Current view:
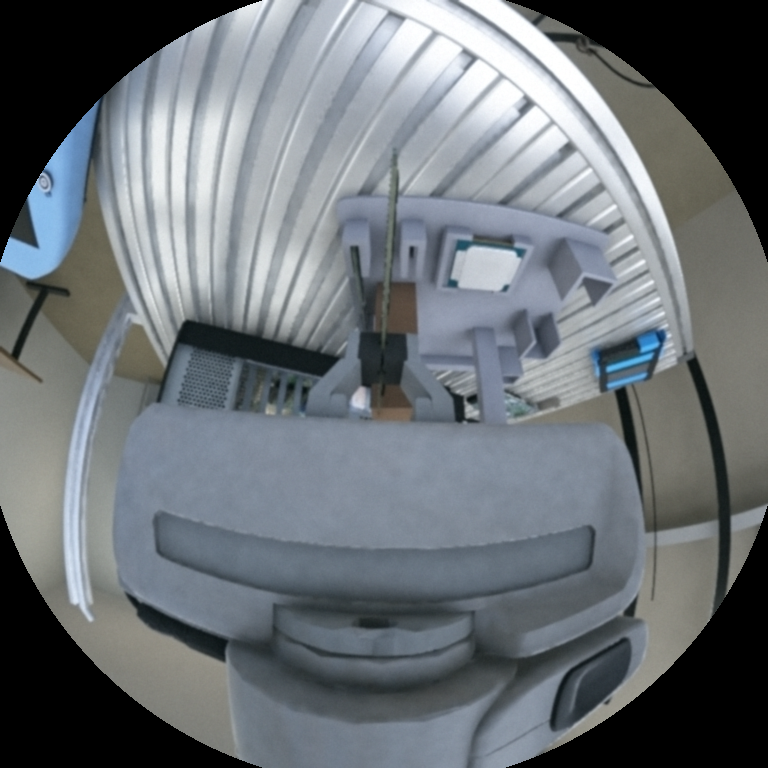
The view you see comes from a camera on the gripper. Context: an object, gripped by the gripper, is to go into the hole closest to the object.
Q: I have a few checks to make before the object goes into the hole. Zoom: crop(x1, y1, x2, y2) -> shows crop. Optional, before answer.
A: crop(280, 240, 560, 520)
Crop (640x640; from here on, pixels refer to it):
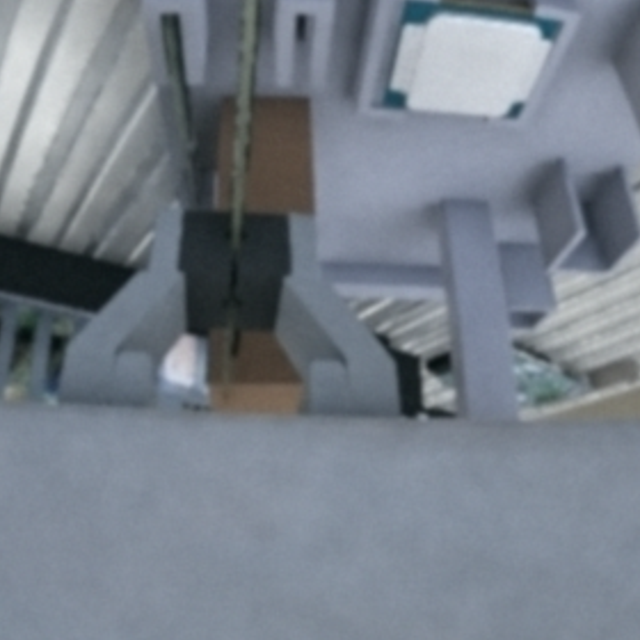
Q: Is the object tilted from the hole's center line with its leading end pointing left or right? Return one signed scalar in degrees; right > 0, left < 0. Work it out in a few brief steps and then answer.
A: Leading end at (227, 347)
50 mm back along its center line: (234, 227)
If it were straight, that would be at (219, 259)
The difference has a component of 17.1 px right
At about 4.91 px/mm, that's 17.1 / 4.91 = 3.5 mm
Its back end leans asin(3.5 / 50) = 4° that way, so its leading end points left
Final answer: -4
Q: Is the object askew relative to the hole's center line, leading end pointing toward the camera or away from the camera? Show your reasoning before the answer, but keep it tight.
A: If it were straight, the object would be seen about 21° from end-on
It's seen about 30° from end-on
Its back end leans 30 - 21 = 9° away from the camera, so its leading end points toward the camera
Final answer: Toward
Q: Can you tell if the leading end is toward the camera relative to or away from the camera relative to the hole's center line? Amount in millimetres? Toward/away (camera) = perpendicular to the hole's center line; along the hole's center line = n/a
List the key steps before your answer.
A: Leading end at (227, 347), hole at (236, 305)
Gap along the axis ≈ 9.8 mm
Pushed straight in, it lands at (228, 360)
Its miss has a component of 53.6 px toward the camera
Scale that way ≈ 3.17 px/mm
Offset = 53.6 / 3.17 = 16.9 mm
Final answer: 16.9 mm toward
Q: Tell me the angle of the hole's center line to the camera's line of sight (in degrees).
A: 25
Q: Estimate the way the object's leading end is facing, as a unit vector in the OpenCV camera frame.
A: [-0.04, 0.52, 0.85]
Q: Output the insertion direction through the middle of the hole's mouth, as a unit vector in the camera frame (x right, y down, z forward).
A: [0.02, 0.38, 0.92]
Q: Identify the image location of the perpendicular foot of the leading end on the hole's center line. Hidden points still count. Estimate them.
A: (235, 291)
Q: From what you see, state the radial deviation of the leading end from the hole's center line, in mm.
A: 17.2
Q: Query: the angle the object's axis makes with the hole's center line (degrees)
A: 10
